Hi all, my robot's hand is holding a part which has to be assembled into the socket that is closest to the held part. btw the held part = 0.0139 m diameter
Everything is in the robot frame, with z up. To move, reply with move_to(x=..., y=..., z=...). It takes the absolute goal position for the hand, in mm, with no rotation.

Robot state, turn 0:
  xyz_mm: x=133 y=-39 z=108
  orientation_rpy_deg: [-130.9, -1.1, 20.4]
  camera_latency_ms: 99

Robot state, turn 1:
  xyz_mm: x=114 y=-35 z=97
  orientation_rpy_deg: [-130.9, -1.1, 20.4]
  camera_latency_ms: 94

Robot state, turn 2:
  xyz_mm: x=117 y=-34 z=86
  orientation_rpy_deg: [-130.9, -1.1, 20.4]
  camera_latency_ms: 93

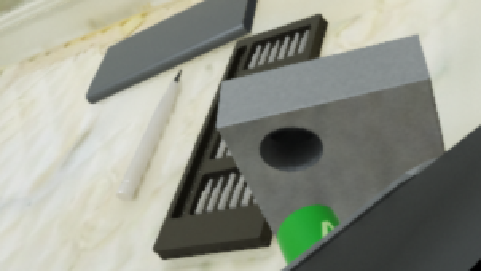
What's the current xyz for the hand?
x=117 y=-34 z=86
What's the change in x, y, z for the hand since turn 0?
x=-16 y=5 z=-22
